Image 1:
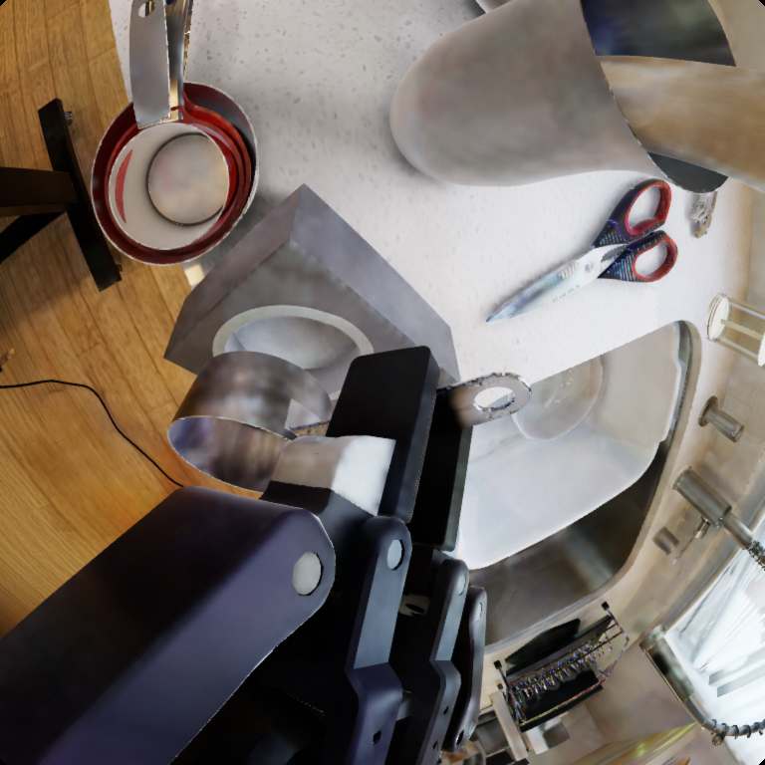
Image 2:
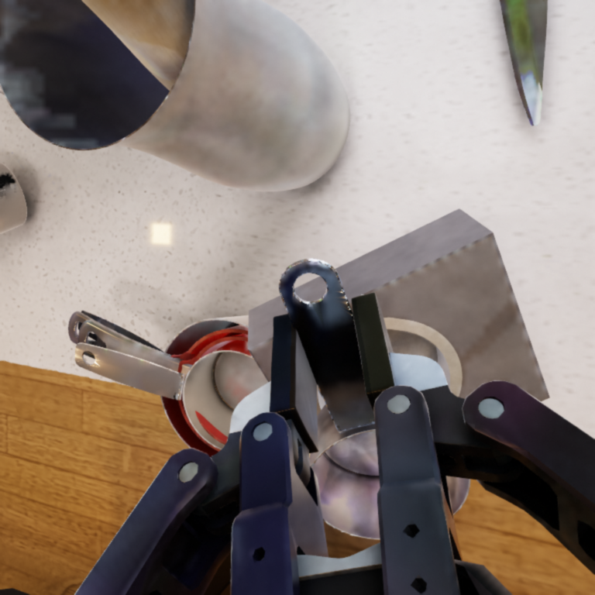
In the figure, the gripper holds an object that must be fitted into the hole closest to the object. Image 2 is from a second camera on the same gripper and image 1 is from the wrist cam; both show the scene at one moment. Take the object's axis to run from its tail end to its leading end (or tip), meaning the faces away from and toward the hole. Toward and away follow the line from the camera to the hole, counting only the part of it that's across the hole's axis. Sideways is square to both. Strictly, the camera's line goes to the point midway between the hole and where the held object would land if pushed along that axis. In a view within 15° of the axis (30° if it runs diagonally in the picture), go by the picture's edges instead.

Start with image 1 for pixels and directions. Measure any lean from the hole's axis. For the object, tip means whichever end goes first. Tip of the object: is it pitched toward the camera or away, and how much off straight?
Away, 3°
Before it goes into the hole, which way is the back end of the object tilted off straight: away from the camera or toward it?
The back end is tilted 3° toward the camera.
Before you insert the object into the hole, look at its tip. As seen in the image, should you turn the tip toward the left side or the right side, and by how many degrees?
The left side, 8 degrees
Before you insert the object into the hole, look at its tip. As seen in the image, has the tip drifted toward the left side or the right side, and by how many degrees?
The right side, 8 degrees
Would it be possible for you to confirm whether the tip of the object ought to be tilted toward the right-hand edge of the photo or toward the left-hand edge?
It ought to be tilted toward the left-hand edge.
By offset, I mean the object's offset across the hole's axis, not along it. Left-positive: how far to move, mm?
-9.3 mm
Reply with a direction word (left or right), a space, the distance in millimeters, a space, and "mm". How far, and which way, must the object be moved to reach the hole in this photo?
right 9.3 mm
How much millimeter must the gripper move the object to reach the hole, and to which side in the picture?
9.3 mm to the right
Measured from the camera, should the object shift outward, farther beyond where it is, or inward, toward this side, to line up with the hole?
Outward
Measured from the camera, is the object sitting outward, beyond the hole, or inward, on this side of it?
Inward
